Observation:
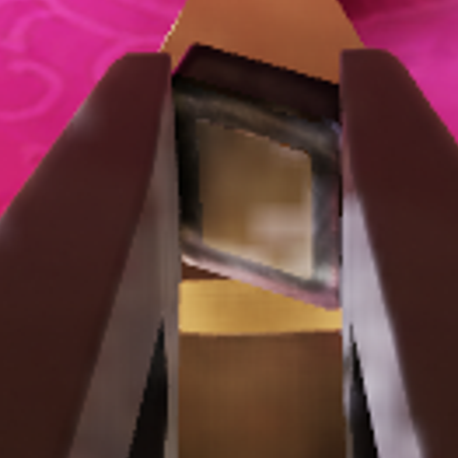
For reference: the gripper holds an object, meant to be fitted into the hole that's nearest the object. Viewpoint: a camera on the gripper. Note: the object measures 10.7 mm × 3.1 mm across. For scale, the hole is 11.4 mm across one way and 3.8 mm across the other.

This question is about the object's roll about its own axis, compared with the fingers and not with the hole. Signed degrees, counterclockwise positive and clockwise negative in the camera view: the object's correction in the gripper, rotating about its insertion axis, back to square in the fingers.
23.3°

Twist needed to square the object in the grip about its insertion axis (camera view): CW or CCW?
CCW

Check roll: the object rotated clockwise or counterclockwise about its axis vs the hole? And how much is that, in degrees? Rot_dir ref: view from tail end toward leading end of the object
clockwise, 24.7 degrees

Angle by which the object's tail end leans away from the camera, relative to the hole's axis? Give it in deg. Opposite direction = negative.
+1.2

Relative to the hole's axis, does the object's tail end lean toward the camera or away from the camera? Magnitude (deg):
away, 1.2 degrees

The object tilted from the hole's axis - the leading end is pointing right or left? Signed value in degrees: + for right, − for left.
+0.4

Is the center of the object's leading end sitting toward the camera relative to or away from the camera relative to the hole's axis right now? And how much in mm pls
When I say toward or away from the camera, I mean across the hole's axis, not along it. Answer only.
away, 1 mm
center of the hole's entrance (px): (272, 304)
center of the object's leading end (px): (268, 271)
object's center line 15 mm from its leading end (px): (263, 92)
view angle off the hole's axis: 37.4 degrees
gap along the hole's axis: 2 mm
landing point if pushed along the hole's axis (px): (268, 295)
